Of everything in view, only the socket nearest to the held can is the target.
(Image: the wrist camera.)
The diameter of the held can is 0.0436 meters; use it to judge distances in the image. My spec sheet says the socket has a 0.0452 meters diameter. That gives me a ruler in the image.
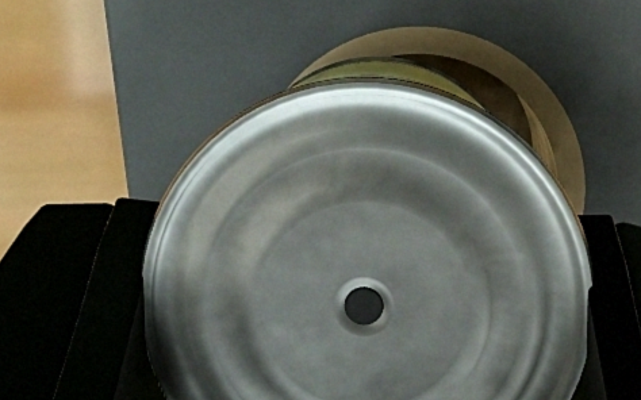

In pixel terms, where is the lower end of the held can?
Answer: [376, 193]
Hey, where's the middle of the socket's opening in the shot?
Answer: [416, 193]
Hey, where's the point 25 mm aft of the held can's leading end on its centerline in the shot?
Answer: [373, 227]
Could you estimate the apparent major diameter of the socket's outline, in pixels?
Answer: 280
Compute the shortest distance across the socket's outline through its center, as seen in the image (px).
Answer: 269
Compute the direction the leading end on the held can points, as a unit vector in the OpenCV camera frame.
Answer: [0.06, -0.14, 0.99]
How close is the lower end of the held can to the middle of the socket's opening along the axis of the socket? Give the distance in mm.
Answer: Unclear when looking along the axis: probably 0 to 8 mm. A look from the side would settle it.
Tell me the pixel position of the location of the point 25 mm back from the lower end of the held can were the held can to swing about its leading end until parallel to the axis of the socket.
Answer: [371, 238]
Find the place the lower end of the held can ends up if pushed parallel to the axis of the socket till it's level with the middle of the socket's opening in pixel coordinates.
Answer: [377, 188]
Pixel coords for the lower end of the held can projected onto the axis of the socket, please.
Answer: [416, 197]
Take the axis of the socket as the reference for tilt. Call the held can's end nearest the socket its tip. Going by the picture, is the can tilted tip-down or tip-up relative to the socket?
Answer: tip-down
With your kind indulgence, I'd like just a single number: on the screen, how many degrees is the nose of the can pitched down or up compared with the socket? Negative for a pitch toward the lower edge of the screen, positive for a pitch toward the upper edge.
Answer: -4°
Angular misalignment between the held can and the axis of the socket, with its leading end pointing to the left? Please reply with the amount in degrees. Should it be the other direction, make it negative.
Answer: 1
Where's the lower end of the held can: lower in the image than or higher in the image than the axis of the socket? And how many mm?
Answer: 1 mm higher
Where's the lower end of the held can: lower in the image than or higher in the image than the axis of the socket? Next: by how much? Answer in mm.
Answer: 1 mm higher
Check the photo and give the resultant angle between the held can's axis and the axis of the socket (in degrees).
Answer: 4
